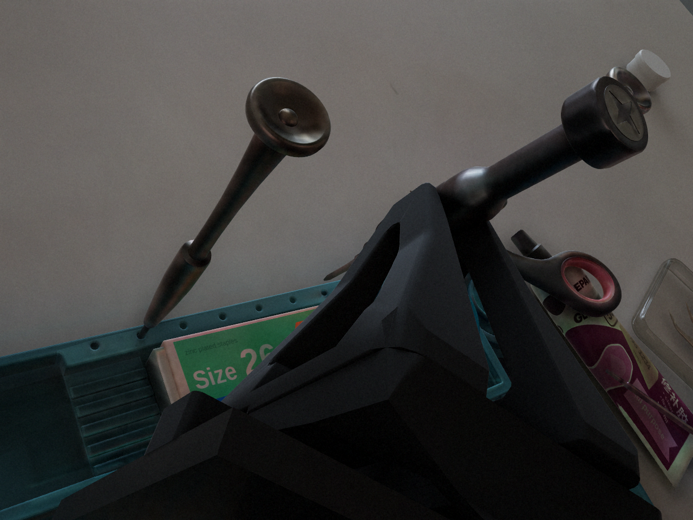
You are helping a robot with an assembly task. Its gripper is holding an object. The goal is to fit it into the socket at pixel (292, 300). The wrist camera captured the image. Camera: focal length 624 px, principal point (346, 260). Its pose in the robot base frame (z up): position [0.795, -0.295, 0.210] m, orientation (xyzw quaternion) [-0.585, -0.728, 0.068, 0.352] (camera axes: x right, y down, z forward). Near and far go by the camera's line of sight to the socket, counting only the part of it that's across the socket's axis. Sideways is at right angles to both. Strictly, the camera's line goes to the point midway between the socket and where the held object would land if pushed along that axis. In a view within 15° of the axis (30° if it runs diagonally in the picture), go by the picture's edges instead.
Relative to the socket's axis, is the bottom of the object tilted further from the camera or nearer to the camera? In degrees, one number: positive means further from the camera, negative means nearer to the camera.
3.7
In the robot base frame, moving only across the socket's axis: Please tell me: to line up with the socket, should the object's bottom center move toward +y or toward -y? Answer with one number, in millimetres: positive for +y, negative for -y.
-0.6
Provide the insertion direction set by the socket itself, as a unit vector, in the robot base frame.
[0.00, 0.00, -1.00]
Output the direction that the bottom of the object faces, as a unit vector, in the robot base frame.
[-0.15, -0.17, -0.97]
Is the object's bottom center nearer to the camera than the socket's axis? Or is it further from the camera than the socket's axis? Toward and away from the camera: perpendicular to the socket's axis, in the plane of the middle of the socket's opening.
nearer
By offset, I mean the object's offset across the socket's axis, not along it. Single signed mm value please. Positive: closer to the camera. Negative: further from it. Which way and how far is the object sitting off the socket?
7.2
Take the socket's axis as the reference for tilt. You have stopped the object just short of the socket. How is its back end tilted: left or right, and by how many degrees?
Right, 12.6°
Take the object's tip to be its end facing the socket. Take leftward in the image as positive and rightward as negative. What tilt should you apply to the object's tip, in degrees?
-12.6°
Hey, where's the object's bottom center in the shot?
(324, 279)
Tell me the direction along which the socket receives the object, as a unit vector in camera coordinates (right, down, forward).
[-0.43, 0.51, 0.74]
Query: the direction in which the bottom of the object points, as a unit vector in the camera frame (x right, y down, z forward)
[-0.56, 0.32, 0.76]
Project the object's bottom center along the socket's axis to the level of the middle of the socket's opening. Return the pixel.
(291, 319)
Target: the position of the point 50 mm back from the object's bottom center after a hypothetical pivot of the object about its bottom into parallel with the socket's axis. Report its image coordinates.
(394, 195)
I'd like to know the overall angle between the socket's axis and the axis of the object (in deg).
13.1°
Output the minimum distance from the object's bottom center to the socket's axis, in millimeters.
8.4 mm
